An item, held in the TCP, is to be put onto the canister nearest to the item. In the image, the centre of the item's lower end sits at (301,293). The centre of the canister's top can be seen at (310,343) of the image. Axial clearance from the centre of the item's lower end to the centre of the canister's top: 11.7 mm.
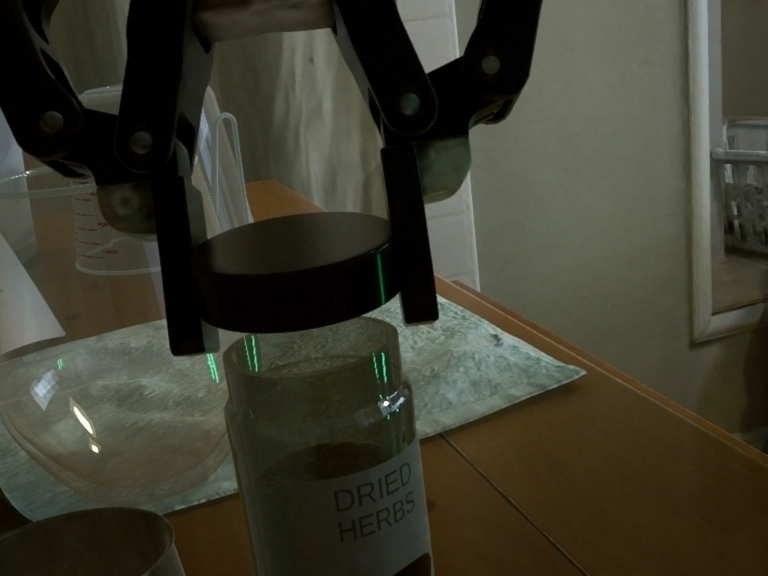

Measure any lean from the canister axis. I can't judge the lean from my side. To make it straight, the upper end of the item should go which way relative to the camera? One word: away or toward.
away

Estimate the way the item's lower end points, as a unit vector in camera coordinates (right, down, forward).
[0.12, 0.94, 0.33]

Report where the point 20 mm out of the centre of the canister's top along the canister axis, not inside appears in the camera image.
(298,255)

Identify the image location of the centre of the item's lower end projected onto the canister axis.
(303,292)

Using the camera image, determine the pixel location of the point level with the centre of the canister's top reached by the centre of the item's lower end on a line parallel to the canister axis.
(308,344)
